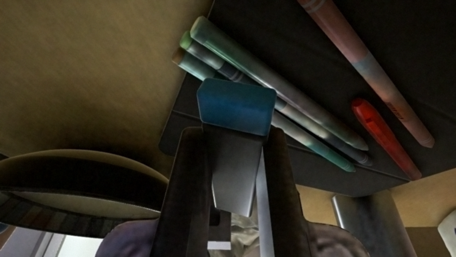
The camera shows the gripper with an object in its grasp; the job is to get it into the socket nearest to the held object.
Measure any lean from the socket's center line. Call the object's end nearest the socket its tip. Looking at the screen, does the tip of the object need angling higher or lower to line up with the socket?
Higher
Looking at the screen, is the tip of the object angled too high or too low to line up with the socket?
Too low
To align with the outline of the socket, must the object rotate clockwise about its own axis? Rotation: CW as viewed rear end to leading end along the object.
No
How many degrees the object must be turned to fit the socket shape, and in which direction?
15° counterclockwise
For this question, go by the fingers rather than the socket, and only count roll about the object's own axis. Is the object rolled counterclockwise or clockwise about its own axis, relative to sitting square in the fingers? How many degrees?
Clockwise, 14 degrees
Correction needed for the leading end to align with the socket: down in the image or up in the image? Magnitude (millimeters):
Up, 4 mm
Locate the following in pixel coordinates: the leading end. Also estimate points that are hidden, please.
(233, 206)
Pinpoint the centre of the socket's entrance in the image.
(201, 214)
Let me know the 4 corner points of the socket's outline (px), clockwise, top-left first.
(184, 204), (220, 205), (219, 226), (181, 225)
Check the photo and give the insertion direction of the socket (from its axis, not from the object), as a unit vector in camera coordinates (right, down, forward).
[0.02, 0.58, 0.81]
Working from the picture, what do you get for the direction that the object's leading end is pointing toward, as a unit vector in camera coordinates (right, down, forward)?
[0.01, 0.65, 0.76]
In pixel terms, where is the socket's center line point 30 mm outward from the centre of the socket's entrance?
(194, 200)
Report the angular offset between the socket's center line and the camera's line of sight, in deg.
15 degrees
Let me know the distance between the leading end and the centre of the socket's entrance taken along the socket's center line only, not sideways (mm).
34 mm
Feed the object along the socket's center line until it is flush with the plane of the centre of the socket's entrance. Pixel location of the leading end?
(233, 222)
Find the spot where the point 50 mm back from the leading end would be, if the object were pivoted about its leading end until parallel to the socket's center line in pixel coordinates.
(234, 157)
